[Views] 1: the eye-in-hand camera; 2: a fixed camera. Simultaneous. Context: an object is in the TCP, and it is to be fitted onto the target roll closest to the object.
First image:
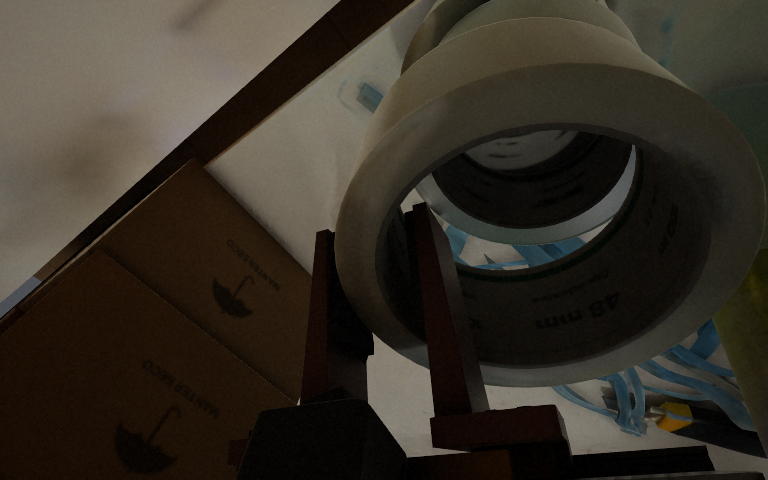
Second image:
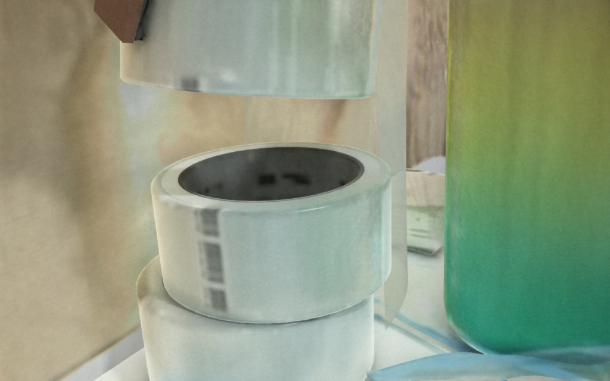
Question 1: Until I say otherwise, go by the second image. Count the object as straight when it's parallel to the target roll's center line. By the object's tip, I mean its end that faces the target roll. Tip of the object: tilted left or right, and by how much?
Left by 7°
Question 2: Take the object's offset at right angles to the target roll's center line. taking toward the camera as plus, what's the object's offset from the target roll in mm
-6.0 mm
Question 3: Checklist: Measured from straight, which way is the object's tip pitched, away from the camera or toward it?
The tip is pitched 6° toward the camera.
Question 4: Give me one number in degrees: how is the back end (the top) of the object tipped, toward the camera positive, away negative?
-6°
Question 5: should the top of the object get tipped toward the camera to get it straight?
yes
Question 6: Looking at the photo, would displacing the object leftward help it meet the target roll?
No
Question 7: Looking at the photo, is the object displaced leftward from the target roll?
Yes
